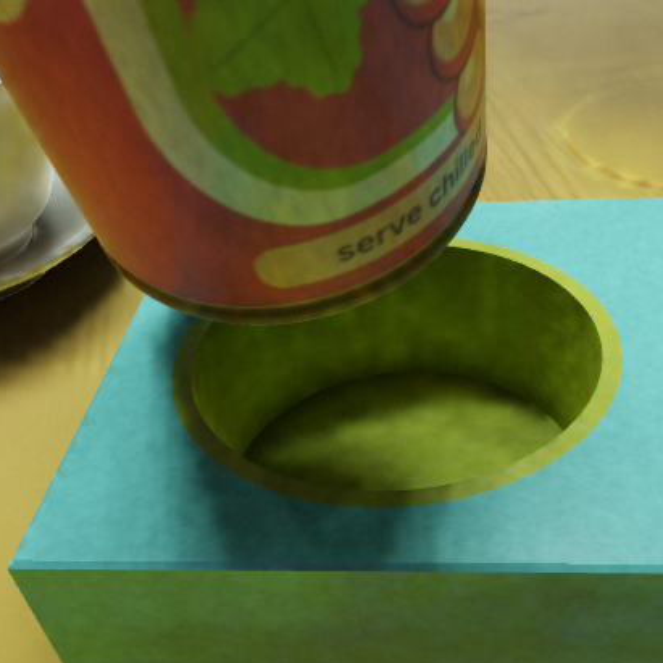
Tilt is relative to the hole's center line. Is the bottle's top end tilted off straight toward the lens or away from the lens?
Toward the lens, 18.6 degrees.
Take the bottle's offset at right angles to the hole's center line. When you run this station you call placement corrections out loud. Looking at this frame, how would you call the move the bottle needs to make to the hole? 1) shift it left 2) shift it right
2
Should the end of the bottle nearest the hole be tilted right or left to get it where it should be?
left
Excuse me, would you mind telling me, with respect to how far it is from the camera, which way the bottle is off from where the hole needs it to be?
Too far from the camera
